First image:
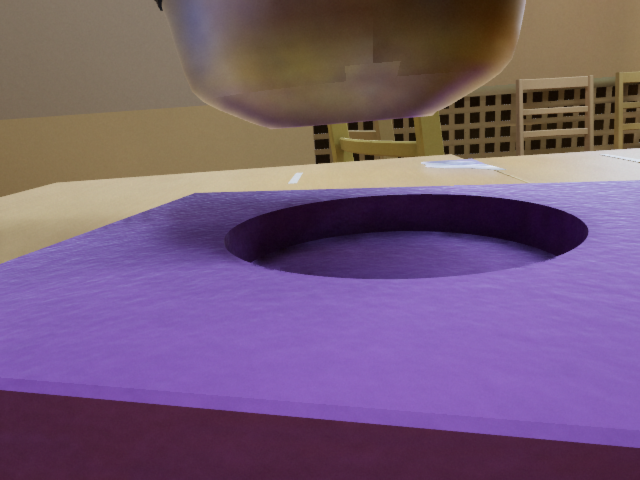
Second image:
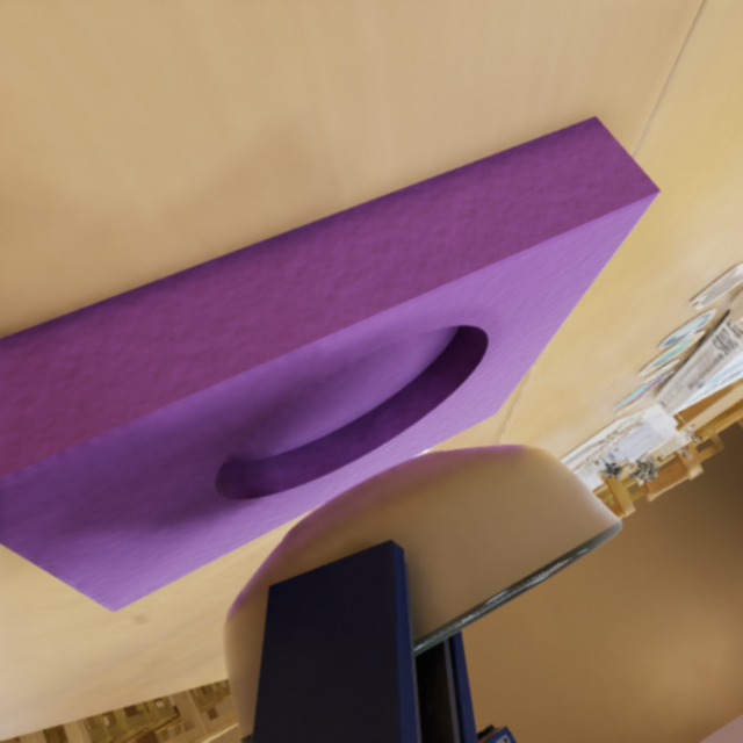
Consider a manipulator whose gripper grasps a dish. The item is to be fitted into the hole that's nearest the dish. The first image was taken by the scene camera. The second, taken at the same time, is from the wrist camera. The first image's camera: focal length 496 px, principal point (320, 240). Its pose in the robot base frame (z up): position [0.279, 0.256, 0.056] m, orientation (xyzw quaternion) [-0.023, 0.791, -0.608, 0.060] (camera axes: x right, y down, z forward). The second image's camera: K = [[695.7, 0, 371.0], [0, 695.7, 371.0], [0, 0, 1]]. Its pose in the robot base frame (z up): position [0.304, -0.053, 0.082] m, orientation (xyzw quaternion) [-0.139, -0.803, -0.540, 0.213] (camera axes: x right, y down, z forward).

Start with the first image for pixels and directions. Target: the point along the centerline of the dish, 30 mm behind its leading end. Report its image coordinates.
(341, 7)

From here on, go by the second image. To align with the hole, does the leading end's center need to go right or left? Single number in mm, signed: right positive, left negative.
8.3

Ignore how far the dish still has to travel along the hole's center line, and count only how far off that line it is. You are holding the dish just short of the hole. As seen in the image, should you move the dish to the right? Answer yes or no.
Yes

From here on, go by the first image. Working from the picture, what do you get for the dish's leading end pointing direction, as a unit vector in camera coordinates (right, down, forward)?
[0.09, 0.96, 0.25]

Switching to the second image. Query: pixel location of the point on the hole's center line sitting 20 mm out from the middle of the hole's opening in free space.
(393, 480)

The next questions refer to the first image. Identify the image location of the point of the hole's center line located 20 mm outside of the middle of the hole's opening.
(393, 142)

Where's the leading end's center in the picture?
(350, 122)

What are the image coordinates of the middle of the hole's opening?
(395, 223)

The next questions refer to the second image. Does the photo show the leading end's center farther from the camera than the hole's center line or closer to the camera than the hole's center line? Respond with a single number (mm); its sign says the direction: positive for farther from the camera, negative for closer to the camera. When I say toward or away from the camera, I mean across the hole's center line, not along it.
-21.4

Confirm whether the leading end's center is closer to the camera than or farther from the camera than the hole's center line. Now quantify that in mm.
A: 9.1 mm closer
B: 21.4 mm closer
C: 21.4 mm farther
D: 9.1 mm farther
B

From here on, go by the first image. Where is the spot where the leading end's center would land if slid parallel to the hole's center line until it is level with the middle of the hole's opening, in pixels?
(355, 209)

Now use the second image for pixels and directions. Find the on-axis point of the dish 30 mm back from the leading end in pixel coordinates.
(429, 617)

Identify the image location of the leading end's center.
(367, 500)

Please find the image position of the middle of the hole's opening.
(358, 419)

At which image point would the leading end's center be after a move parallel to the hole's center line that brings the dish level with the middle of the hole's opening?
(318, 414)
